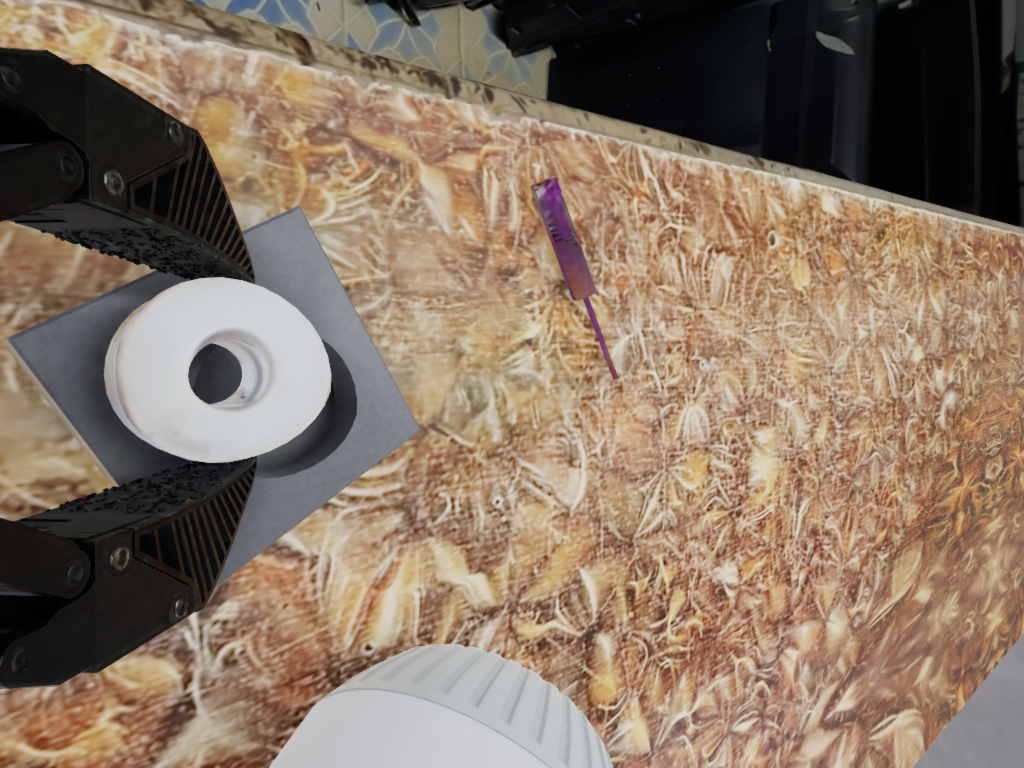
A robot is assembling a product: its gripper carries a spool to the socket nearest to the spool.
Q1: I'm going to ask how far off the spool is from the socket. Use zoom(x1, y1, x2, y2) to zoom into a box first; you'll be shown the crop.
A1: zoom(0, 80, 590, 670)
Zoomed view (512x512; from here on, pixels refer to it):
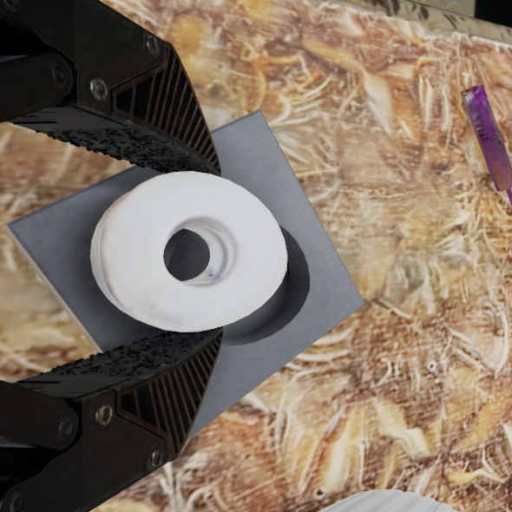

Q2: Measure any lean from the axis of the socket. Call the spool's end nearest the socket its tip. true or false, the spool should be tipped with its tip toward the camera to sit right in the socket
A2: true

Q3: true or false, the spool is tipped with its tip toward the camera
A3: false

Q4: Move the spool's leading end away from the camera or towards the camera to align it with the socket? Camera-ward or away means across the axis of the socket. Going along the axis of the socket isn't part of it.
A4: away

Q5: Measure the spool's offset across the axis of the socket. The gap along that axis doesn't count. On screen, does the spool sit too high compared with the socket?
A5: Yes

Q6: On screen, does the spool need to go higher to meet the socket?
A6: No

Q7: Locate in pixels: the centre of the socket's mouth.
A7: [244, 280]

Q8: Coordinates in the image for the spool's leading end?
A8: [181, 255]

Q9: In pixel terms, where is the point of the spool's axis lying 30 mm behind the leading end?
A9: [201, 255]

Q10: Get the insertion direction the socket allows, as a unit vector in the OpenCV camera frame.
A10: [-0.64, -0.01, 0.77]

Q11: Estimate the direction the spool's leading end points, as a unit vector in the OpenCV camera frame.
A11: [-0.58, -0.01, 0.81]

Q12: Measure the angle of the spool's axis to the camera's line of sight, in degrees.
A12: 10.8 degrees

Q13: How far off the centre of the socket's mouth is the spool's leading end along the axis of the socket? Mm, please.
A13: 5 mm

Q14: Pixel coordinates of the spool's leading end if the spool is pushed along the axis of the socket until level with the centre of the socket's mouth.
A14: [178, 255]
